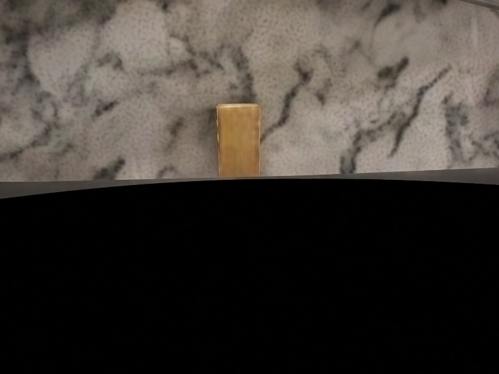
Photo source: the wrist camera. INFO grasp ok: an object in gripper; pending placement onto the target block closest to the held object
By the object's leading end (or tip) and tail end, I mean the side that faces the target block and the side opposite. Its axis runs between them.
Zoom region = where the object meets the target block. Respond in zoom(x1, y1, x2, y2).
zoom(120, 60, 340, 280)
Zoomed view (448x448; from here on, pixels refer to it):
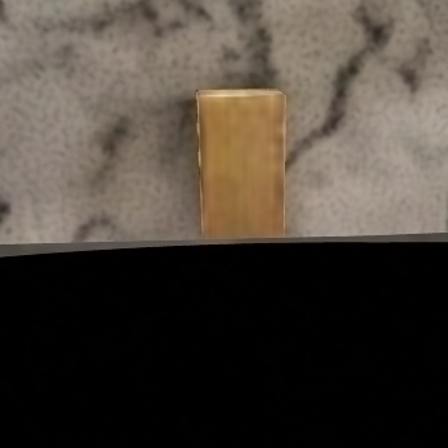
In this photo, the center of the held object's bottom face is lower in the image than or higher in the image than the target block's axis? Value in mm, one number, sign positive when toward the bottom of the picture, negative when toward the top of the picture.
1.9
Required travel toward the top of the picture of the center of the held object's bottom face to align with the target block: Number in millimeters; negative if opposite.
1.9
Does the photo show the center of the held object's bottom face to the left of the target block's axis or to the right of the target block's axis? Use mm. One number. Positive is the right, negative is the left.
0.6
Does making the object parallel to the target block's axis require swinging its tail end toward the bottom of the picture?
no
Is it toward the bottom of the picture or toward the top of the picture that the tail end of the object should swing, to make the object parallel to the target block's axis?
up
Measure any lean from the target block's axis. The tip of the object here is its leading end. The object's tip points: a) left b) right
a
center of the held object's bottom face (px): x=239, y=208
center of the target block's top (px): x=236, y=200
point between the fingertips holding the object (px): x=243, y=273
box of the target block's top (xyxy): [193, 86, 276, 309]
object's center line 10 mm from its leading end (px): x=242, y=217
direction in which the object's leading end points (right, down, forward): [-0.14, -0.36, 0.92]
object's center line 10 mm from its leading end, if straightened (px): x=240, y=209
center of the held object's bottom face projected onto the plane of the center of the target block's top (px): x=238, y=205
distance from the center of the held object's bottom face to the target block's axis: 2.0 mm
